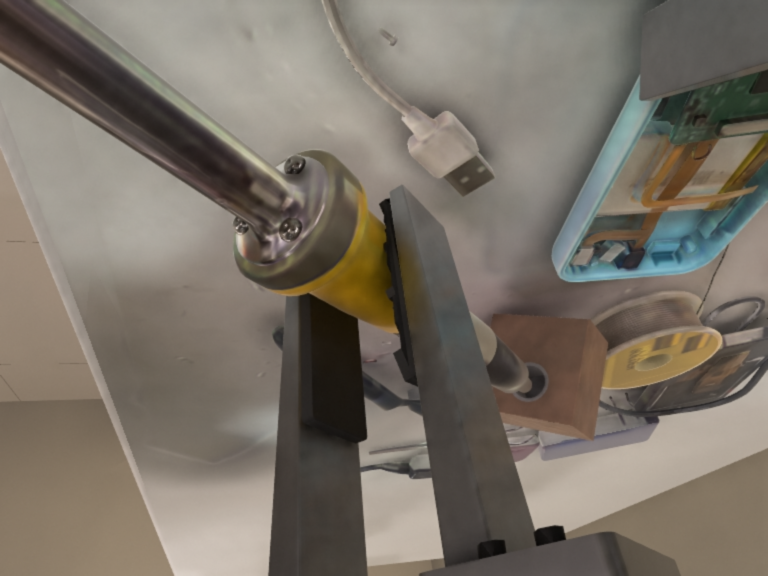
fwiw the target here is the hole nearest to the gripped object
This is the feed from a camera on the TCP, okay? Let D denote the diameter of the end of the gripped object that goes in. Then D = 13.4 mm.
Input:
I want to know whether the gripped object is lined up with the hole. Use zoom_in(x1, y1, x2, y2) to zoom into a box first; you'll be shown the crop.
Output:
zoom_in(470, 350, 610, 490)
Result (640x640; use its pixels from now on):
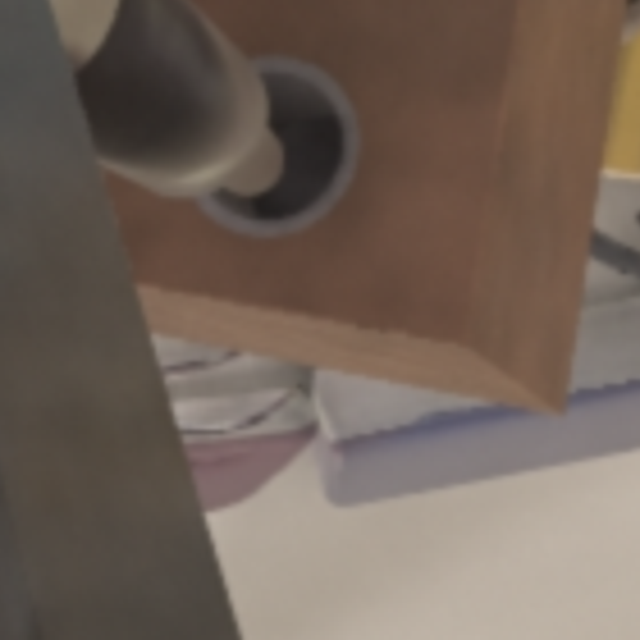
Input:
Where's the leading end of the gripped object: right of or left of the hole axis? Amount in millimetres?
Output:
Right, 4.1 mm
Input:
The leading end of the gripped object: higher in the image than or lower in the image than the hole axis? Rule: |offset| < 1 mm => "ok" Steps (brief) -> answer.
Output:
Leading end at (249, 160), hole at (267, 145)
Gap along the axis ≈ 17.7 mm
Pushed straight in, it lands at (322, 214)
Its miss has a component of 78.4 px down in the image
Scale that way ≈ 10.74 px/mm
Offset = 78.4 / 10.74 = 7.3 mm
Answer: Lower
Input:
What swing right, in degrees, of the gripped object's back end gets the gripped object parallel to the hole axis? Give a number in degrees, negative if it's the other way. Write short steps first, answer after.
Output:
Leading end at (249, 160)
20 mm back along its center line: (152, 91)
If it were straight, that would be at (155, 90)
The difference has a component of 2.8 px left
At about 12.22 px/mm, that's 2.8 / 12.22 = 0.2 mm
Its back end leans asin(0.2 / 20) = 1° that way, so its leading end points right
Answer: +1
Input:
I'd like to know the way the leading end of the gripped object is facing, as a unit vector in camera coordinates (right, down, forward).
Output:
[0.57, 0.40, 0.72]
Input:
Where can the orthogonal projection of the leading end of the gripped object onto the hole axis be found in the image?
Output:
(193, 88)
